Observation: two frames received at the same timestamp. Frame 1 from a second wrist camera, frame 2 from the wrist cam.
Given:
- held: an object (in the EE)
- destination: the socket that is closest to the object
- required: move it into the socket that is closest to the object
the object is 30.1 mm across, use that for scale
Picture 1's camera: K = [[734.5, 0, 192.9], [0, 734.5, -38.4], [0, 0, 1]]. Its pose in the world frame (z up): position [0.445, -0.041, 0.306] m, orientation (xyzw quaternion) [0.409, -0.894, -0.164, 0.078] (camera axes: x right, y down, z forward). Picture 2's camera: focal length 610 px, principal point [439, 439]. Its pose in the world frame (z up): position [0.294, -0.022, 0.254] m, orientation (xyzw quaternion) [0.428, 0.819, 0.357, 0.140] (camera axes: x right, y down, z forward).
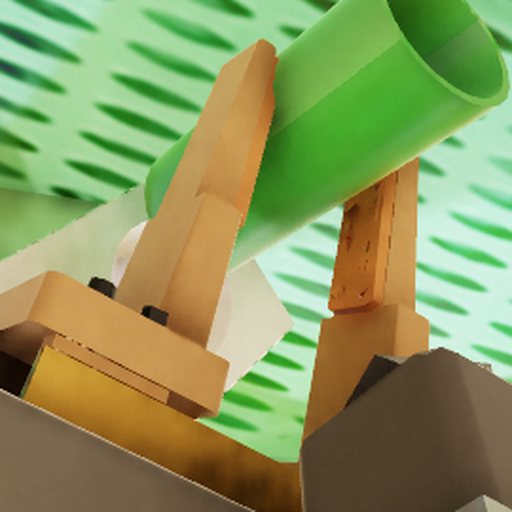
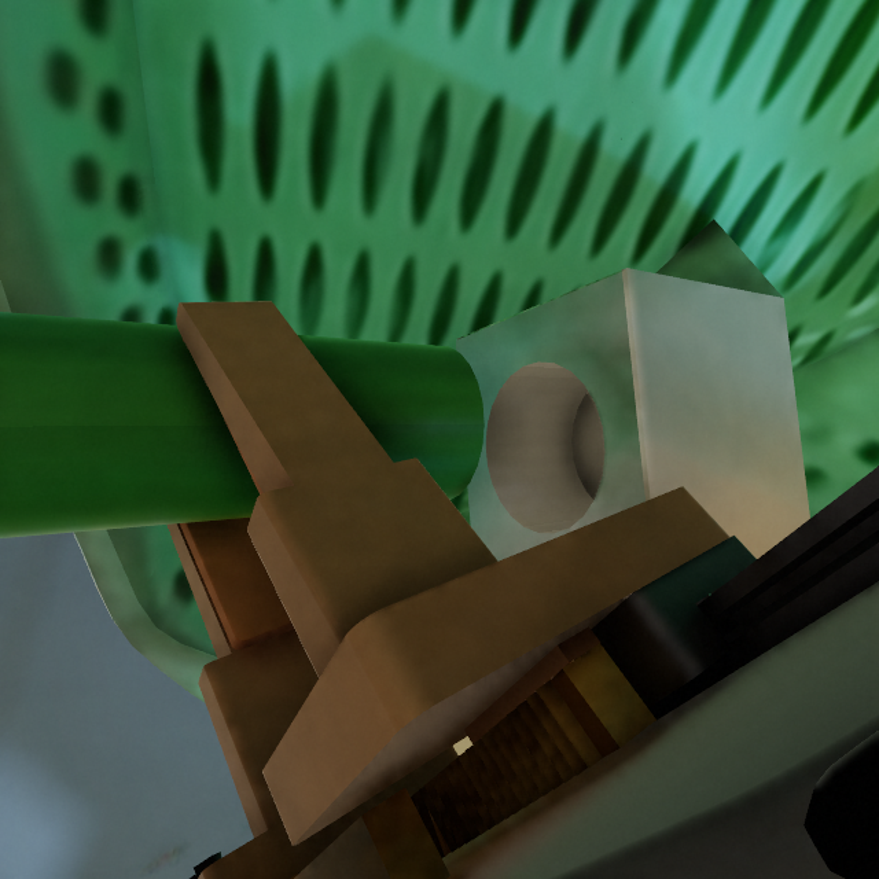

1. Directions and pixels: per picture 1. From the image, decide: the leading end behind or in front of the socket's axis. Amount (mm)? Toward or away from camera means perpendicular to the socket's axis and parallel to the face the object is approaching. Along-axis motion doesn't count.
6 mm behind
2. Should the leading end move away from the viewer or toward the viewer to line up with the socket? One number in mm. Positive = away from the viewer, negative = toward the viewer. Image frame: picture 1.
-6
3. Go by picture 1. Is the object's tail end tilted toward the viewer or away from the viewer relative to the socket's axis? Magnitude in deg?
1° away
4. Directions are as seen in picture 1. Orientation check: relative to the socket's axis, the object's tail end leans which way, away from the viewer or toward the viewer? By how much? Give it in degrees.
1° away
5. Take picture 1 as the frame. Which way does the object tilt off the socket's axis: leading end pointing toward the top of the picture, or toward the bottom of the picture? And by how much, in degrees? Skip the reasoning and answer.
1° down
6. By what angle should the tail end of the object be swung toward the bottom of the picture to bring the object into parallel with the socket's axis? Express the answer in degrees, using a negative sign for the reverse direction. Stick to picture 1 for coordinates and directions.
1
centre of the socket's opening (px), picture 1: [173, 288]
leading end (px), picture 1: [200, 208]
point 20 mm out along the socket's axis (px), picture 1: [222, 258]
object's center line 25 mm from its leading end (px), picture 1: [266, 160]
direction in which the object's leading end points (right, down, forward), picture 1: [-0.55, 0.60, 0.58]
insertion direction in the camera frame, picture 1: [-0.55, 0.59, 0.59]
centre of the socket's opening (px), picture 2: [538, 447]
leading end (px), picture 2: [438, 423]
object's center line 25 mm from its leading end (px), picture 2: [316, 424]
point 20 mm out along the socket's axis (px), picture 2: [453, 451]
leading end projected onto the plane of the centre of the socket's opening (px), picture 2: [498, 422]
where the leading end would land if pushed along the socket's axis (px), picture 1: [166, 232]
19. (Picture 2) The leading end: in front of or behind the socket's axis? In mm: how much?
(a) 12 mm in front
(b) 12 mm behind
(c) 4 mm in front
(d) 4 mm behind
b
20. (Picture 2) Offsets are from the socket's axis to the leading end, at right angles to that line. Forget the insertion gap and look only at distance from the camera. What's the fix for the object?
Move it toward the camera.
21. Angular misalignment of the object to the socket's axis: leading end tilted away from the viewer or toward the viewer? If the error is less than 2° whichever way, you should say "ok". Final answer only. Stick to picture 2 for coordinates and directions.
ok
